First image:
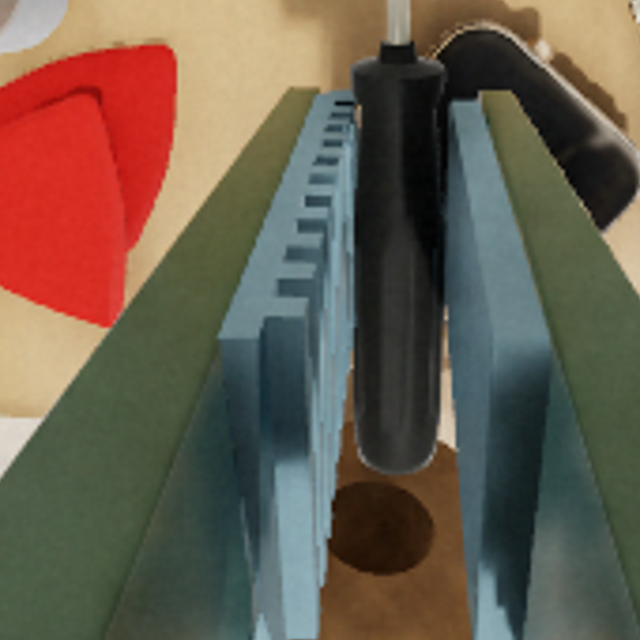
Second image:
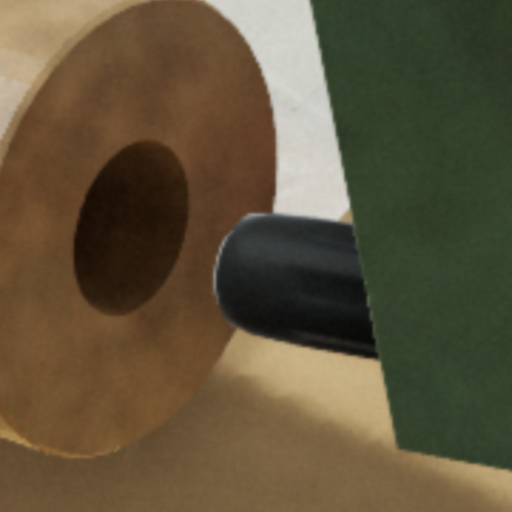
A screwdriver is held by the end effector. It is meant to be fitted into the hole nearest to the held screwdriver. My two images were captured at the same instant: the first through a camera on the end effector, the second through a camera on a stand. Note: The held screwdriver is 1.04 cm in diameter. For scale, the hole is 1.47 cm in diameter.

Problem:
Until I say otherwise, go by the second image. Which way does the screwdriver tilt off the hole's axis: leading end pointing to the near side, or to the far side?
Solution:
Near side

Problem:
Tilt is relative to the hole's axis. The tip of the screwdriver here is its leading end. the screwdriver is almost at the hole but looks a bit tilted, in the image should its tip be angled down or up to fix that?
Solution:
its tip should be angled up.

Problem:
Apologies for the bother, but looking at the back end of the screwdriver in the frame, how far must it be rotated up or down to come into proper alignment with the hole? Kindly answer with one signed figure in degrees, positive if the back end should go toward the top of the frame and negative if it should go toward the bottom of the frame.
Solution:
-7°

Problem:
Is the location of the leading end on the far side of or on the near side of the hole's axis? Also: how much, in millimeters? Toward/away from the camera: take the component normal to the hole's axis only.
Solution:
0.2 mm to the near side
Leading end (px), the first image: (396, 454)
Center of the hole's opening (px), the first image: (377, 524)
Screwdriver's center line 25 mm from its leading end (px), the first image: (397, 271)
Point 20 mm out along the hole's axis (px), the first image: (405, 396)
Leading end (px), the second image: (234, 269)
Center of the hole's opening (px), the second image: (131, 228)
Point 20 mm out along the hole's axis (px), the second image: (325, 287)
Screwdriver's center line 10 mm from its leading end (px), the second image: (344, 287)
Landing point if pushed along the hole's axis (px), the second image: (128, 236)
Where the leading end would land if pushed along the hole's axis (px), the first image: (381, 522)

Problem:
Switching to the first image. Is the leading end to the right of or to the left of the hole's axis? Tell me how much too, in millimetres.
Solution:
0.5 mm right
